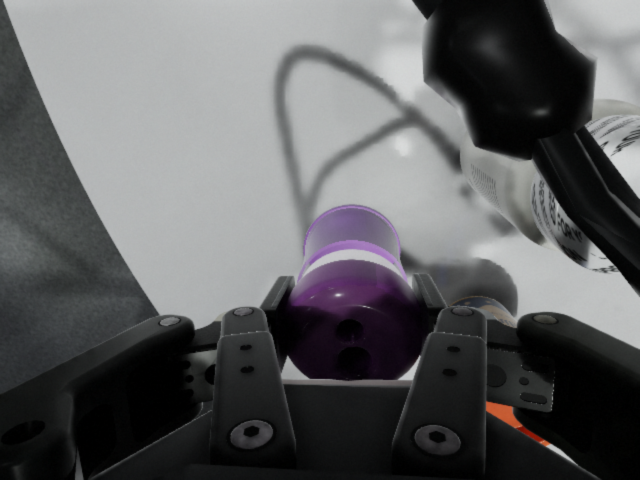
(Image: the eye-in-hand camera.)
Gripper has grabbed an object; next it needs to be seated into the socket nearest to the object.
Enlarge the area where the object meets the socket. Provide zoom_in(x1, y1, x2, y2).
zoom_in(240, 180, 450, 390)
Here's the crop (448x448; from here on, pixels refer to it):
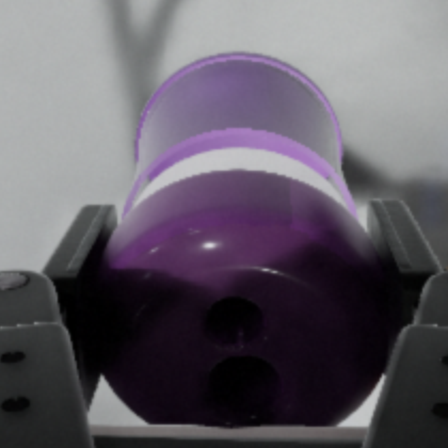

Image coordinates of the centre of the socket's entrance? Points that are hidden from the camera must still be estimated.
[238, 239]

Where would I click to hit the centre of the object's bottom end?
[239, 248]

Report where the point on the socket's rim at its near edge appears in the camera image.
[237, 134]

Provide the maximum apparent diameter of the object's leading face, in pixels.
231 px

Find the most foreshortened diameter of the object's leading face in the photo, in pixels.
190 px

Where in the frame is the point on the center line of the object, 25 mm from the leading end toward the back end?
[239, 346]

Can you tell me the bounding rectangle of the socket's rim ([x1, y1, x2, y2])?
[127, 135, 351, 333]

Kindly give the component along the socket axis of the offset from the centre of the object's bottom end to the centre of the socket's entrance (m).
0.0082 m

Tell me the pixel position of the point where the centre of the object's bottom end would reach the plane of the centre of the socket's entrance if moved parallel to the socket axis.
[239, 226]

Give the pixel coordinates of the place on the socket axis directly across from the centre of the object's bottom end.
[238, 261]

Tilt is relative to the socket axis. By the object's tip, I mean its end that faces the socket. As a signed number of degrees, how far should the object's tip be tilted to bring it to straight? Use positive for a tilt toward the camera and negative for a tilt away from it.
-6°

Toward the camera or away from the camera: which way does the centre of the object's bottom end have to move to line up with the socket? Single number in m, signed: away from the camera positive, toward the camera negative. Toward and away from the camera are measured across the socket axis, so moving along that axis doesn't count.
0.0025

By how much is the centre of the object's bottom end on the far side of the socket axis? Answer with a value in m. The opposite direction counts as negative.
-0.0025

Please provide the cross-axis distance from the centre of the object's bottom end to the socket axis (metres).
0.0025 m

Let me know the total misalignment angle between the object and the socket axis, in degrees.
6°
